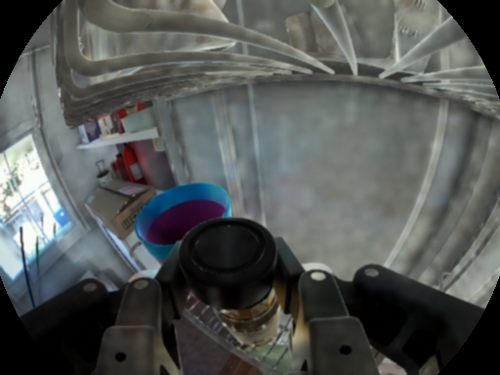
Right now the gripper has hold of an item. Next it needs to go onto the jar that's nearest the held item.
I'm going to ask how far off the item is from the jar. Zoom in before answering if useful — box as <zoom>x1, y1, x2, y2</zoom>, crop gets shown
<zoom>150, 190, 300, 340</zoom>
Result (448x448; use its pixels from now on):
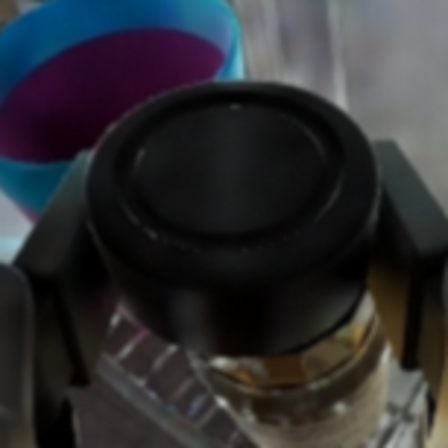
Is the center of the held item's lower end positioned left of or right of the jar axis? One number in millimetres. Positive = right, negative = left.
-3.2
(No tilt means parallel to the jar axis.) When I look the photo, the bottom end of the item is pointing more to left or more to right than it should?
left
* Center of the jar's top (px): (265,261)
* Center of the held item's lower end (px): (239,244)
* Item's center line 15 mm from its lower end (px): (231,183)
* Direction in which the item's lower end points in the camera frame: [0.01, 0.90, 0.44]
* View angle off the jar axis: 32.2°
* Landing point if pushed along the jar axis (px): (247,264)
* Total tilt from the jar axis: 7.2°
